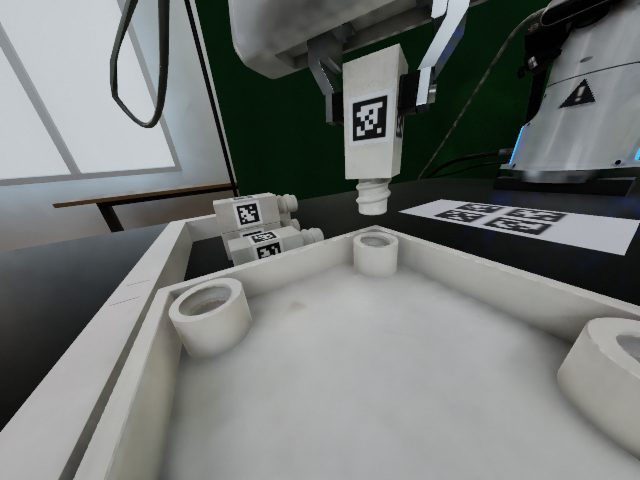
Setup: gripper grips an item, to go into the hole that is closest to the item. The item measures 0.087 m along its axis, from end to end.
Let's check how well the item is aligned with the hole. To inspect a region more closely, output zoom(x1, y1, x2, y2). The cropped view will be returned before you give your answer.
zoom(250, 80, 480, 310)
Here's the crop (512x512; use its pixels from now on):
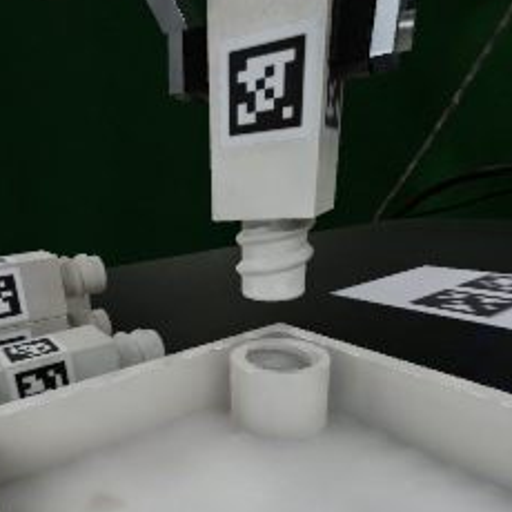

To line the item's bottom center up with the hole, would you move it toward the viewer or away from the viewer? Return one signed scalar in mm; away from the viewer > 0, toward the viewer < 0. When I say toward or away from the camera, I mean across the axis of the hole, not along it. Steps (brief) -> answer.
Bottom at [272, 294], hole at [280, 356]
Gap along the axis ≈ 18.9 mm
Pushed straight in, it lands at [271, 346]
Its miss has a component of 9.9 px away from the viewer
Scale that way ≈ 1.08 px/mm
Offset = 9.9 / 1.08 = 9.2 mm
Answer: -9.2

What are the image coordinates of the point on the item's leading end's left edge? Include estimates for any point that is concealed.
[242, 294]

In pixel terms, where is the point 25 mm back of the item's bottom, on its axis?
[274, 216]

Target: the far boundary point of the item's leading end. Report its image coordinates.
[273, 287]

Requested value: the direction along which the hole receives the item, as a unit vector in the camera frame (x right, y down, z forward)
[0.09, 0.92, 0.38]

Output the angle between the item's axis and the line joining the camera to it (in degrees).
75

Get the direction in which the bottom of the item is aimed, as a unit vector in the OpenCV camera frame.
[0.08, 0.92, 0.38]

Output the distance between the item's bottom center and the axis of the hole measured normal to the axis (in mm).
9.6
